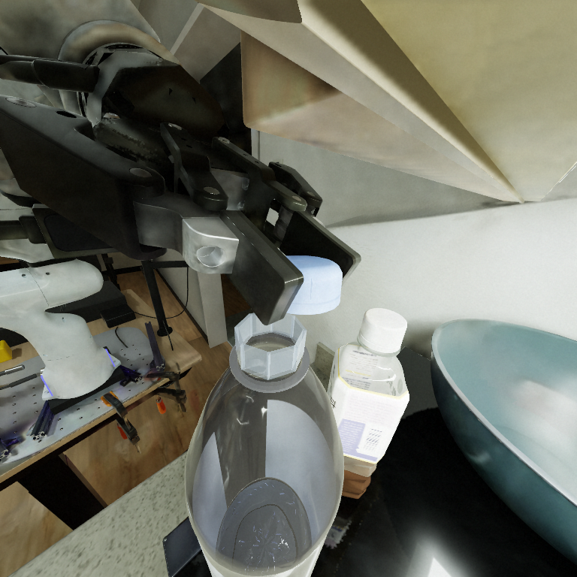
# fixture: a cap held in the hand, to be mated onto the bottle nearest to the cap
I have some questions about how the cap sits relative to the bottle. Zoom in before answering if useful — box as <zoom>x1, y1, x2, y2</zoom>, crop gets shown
<zoom>180, 180, 380, 380</zoom>
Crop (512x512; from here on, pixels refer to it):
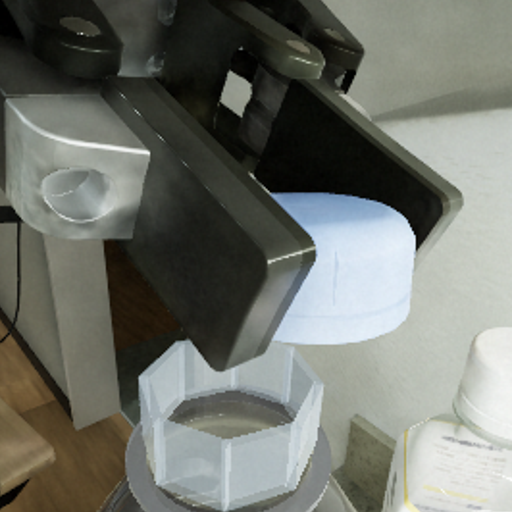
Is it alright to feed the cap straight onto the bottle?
No. Tilt the cap's back end 2.2° right and 6.2° to the near side, pivoting on its bottom. Shift the cap 10 mm left and 11 mm to the near side. Then guide it straight on.
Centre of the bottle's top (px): (232, 379)
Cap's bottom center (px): (306, 300)
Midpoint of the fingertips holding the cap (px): (359, 280)
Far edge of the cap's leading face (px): (303, 268)
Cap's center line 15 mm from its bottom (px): (309, 207)
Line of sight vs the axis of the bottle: 52.8°
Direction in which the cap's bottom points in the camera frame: [-0.02, 0.94, 0.33]
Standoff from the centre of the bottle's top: 8 mm
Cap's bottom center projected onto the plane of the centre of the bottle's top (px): (302, 341)
